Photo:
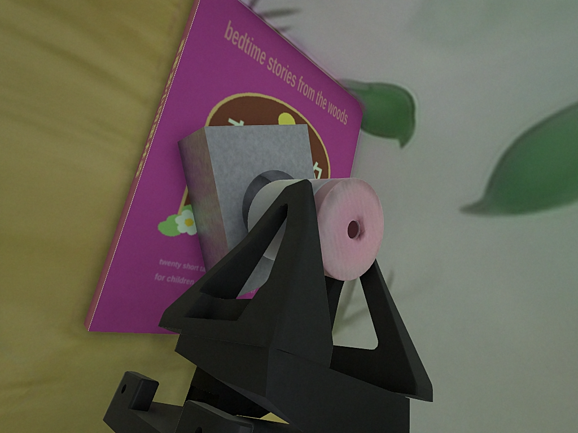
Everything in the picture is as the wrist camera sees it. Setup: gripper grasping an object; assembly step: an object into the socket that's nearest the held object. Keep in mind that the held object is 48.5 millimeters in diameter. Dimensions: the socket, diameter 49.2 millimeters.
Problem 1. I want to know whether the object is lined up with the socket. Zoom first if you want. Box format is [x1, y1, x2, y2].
[230, 110, 450, 330]
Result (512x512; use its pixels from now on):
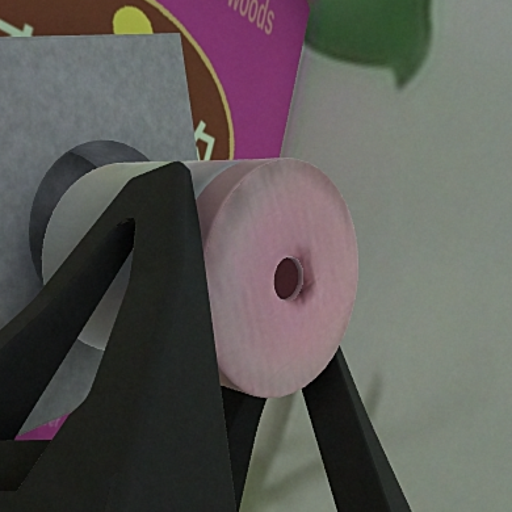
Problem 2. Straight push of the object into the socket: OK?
Not yet. Tilt the object's rear end 3 degrees up in the image, pivoting on its leading end. Shift the object 0.63 cm up in the image. Then slide it straight in.
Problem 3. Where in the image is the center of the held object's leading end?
(120, 256)
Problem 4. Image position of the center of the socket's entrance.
(109, 232)
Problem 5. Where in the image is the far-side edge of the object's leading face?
(189, 257)
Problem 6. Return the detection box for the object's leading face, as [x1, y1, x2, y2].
[39, 164, 188, 348]
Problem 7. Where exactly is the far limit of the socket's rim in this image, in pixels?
(177, 235)
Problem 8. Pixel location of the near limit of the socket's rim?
(28, 229)
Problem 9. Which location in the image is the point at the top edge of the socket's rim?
(112, 140)
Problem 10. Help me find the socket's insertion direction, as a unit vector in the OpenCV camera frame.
[-0.63, -0.02, 0.78]
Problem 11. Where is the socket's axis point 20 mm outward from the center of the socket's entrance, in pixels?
(158, 232)
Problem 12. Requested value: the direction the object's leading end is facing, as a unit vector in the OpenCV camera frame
[-0.61, -0.07, 0.79]
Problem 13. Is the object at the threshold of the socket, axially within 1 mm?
no
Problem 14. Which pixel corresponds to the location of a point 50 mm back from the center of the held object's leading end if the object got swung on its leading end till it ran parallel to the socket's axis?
(272, 264)
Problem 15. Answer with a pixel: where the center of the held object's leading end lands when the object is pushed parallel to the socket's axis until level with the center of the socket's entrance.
(108, 256)
